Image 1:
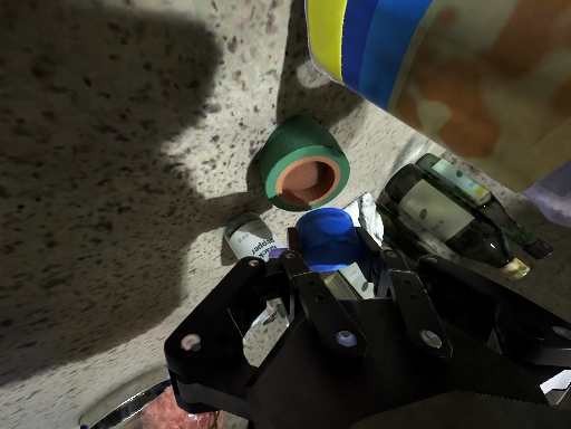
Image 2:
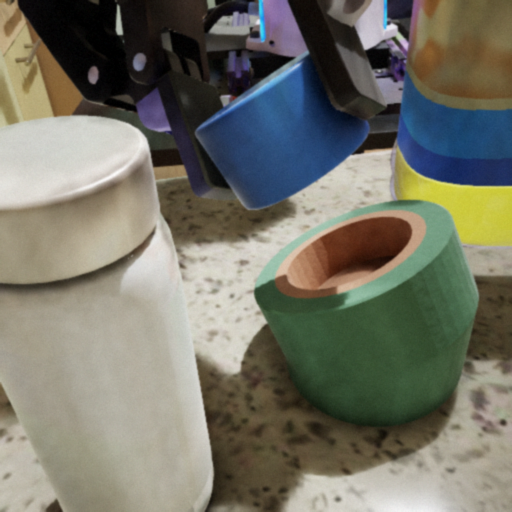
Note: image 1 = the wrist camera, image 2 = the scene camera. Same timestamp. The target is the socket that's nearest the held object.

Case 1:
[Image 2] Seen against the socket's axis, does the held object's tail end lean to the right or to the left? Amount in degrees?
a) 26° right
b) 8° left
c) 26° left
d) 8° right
b

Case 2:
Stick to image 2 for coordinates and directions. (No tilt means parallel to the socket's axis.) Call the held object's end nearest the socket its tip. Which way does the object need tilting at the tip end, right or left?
Left

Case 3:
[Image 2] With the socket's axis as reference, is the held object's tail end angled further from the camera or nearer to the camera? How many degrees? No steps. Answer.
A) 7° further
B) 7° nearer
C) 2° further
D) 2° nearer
C

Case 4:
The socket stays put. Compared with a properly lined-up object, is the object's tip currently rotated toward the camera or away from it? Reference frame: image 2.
The tip is rotated 2° toward the camera.

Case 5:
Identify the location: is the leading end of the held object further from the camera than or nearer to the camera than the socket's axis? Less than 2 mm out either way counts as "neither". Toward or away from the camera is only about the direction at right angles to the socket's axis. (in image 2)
nearer
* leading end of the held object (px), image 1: (323,225)
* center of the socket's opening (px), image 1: (308,183)
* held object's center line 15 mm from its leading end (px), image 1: (326,243)
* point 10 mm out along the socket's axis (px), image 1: (311,192)
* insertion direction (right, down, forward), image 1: [-0.20, -0.76, 0.62]
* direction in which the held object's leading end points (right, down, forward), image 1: [-0.06, -0.78, 0.62]
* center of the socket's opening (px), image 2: (347,250)
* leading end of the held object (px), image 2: (306,169)
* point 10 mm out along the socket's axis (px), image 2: (335,224)
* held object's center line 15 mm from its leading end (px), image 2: (278,124)
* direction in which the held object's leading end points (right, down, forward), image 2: [0.55, 0.78, 0.29]
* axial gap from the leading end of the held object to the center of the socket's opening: 33.2 mm
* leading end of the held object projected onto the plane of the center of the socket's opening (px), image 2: (349,265)
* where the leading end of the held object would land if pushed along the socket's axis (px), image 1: (310,193)

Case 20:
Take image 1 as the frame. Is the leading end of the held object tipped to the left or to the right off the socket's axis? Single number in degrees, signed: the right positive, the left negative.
+8

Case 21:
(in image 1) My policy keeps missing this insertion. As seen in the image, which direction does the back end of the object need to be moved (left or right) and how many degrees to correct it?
Right, 8 degrees
